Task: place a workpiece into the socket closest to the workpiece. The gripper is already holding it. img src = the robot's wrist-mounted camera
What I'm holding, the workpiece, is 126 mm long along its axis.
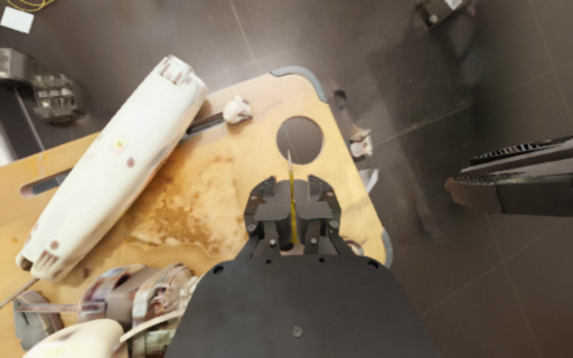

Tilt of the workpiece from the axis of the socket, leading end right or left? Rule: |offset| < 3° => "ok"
ok
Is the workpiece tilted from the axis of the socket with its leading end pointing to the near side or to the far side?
Far side
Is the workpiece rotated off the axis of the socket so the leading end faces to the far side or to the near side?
Far side
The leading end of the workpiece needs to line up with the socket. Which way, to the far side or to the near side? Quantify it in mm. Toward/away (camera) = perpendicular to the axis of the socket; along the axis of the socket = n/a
Can't tell exactly from this view: probably between 15.0 mm to the near side and 4.0 mm to the near side. I'd look again from closer, or from another side.
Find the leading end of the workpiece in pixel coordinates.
(295, 239)
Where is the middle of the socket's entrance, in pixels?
(285, 245)
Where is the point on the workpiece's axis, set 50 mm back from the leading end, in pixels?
(293, 209)
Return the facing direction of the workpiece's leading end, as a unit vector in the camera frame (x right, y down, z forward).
[0.07, 0.91, 0.41]
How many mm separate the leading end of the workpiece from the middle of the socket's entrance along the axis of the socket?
2.2 mm
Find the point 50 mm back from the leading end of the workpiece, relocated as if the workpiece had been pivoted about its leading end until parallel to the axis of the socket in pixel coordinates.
(292, 206)
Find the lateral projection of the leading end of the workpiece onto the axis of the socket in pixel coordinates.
(285, 244)
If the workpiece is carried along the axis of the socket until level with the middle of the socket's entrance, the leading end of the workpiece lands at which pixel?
(295, 240)
